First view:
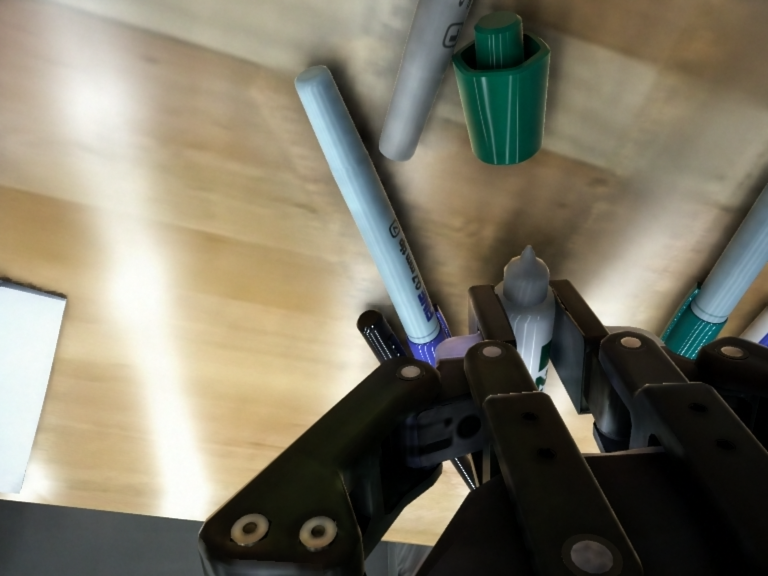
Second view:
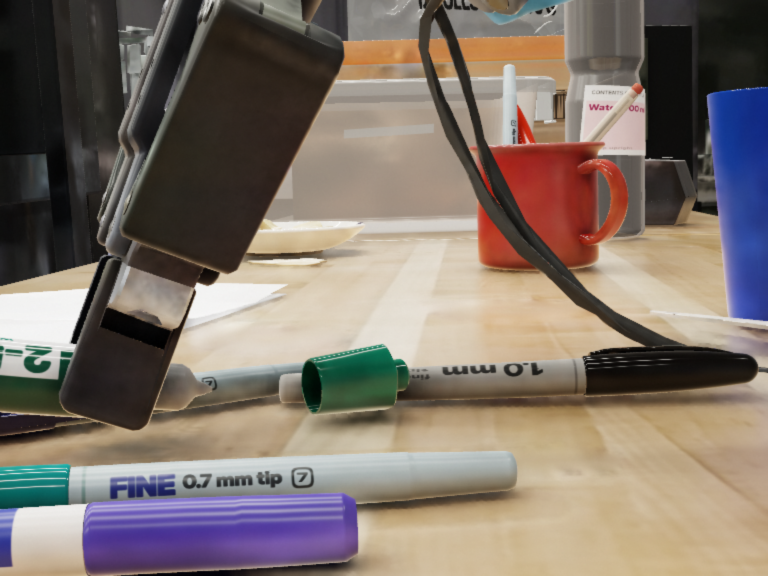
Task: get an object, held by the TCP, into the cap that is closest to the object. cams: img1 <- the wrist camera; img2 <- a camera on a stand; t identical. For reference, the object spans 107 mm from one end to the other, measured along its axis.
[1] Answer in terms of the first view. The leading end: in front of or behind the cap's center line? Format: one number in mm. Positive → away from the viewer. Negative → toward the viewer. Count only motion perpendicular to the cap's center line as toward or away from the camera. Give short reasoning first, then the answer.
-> The first view: leading end at (529, 245), cap at (506, 145)
The second view: leading end at (211, 389), cap at (311, 386)
Let g be the gap along the axis, d the offset away from the first view's camera, and s the offset to the right in the first view
s ≈ 4.2 mm
In the first view it looks 25.7 mm out along the axis: 0.84 g - 0.55 d + 0.01 s = 25.7
In the second view it looks -2.1 mm across the axis (down is positive): 1.0 d + 0.06 s = -2.1
Solving: g = 29.0 mm, d = -2.4 mm
Answer: -2.4

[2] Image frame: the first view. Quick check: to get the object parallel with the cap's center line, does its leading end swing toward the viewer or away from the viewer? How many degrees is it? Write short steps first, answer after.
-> Leading end at (529, 245)
30 mm back along its center line: (519, 334)
If it were straight, that would be at (531, 320)
The difference has a component of 15.0 px toward the viewer
At about 2.67 px/mm, that's 15.0 / 2.67 = 5.6 mm
Its tail end leans asin(5.6 / 30) = 11° that way, so its leading end points away from the viewer
Answer: 11° toward

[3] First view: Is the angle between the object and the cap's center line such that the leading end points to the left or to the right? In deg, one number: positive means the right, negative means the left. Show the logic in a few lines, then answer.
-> Leading end at (529, 245)
30 mm back along its center line: (519, 334)
If it were straight, that would be at (531, 320)
The difference has a component of 12.9 px to the left
At about 3.53 px/mm, that's 12.9 / 3.53 = 3.7 mm
Its tail end leans asin(3.7 / 30) = 7° that way, so its leading end points to the right
Answer: 7

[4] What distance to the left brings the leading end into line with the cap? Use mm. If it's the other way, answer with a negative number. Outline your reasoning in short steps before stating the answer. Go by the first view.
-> Leading end at (529, 245), cap at (506, 145)
Gap along the axis ≈ 29.1 mm
Pushed straight in, it lands at (526, 149)
Its miss has a component of 19.2 px to the right
Scale that way ≈ 4.61 px/mm
Offset = 19.2 / 4.61 = 4.2 mm
Answer: 4.2

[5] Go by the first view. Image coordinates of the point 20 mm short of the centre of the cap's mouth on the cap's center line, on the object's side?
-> (510, 213)

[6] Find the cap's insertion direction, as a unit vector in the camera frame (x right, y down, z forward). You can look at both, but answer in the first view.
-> [-0.20, -0.68, -0.70]

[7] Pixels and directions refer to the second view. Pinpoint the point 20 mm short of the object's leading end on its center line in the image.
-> (132, 382)

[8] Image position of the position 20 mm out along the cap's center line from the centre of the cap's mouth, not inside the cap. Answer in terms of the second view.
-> (241, 394)

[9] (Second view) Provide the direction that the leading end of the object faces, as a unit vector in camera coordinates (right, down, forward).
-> [0.94, 0.12, 0.31]

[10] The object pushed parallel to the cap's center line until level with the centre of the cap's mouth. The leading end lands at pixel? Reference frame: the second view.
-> (316, 378)

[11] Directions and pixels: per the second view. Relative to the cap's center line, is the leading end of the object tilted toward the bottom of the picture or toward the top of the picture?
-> down

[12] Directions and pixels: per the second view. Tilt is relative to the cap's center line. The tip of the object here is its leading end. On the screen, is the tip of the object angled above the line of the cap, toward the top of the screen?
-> No
